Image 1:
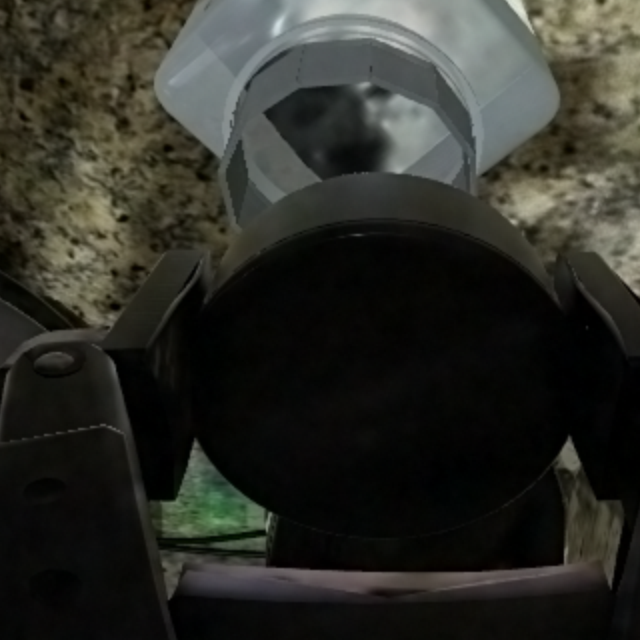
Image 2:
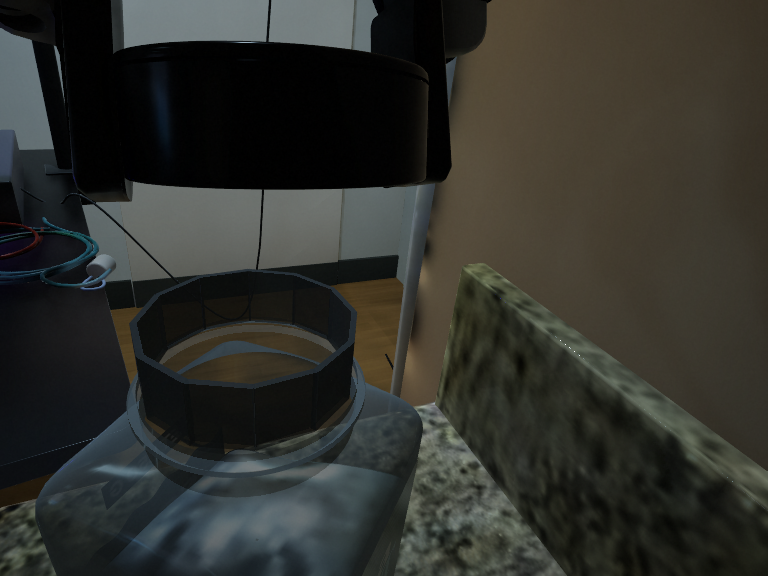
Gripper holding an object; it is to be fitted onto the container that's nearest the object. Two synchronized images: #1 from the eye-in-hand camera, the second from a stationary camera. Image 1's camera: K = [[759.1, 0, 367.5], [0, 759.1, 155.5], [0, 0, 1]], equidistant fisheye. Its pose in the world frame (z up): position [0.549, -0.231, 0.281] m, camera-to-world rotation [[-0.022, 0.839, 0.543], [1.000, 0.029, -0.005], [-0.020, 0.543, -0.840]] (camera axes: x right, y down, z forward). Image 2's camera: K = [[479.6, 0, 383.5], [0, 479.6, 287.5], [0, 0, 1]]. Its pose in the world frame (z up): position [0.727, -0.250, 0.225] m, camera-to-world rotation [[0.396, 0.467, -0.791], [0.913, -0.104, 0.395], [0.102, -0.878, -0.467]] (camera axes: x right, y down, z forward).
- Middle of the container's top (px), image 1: x=349, y=192
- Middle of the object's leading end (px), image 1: x=382, y=335
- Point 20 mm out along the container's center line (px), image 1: x=344, y=262
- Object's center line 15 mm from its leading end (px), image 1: x=382, y=394
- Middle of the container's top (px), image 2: x=250, y=317
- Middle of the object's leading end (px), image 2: x=283, y=176
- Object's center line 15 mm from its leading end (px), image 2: x=280, y=94
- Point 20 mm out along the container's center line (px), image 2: x=248, y=235
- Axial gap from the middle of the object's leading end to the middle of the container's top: 33.3 mm
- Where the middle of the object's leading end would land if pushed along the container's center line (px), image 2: x=283, y=321
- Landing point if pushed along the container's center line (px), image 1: x=383, y=207
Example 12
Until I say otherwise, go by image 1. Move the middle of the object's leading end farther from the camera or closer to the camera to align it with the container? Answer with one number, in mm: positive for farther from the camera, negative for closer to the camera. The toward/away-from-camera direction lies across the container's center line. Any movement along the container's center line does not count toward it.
-3.2
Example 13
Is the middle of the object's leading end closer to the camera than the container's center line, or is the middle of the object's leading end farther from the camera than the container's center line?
Farther
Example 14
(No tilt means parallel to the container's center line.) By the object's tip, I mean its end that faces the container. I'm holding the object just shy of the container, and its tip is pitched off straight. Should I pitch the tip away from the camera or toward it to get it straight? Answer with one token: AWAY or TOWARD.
TOWARD
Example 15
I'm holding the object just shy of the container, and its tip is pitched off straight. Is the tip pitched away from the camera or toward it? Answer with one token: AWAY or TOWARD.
AWAY
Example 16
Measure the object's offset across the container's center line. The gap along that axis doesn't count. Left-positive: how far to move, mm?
6.6 mm
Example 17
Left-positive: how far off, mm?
-6.6 mm
